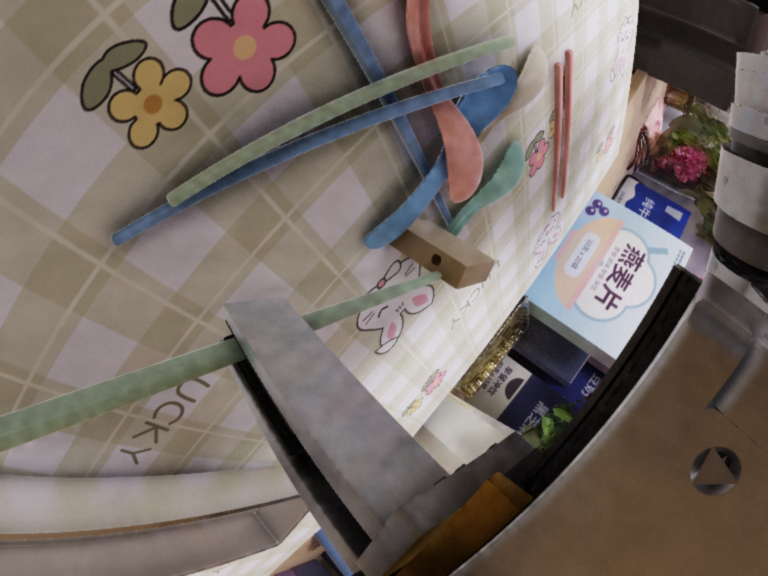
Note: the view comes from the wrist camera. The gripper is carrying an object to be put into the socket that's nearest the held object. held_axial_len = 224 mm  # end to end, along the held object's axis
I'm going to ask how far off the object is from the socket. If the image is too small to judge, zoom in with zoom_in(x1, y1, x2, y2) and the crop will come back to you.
zoom_in(380, 230, 480, 330)
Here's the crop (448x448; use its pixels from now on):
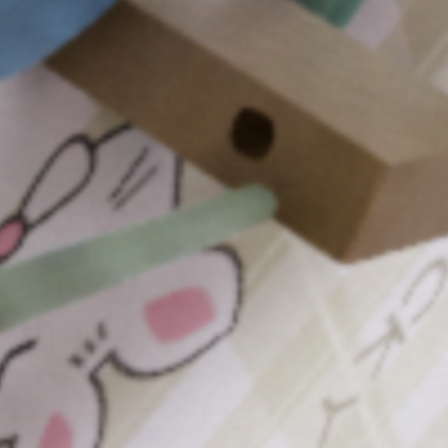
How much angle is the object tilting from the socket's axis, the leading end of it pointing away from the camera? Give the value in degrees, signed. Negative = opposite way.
+3
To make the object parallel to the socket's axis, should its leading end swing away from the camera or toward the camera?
Toward
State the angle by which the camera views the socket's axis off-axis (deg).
33 degrees
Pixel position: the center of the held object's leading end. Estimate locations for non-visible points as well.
(262, 202)
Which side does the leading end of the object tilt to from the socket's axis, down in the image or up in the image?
Up
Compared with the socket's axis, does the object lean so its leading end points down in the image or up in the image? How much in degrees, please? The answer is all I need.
Up, 4 degrees
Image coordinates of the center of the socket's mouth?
(252, 133)
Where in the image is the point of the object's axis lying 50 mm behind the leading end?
(36, 286)
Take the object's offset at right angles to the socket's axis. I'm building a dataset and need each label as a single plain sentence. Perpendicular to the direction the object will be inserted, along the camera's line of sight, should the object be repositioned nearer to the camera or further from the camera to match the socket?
It should be repositioned further from the camera.
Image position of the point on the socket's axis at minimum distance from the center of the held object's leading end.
(242, 135)
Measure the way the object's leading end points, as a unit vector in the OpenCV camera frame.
[0.59, -0.20, 0.78]
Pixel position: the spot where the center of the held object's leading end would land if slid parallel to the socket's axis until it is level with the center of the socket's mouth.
(271, 200)
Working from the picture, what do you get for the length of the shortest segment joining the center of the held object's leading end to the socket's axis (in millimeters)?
9.1 mm
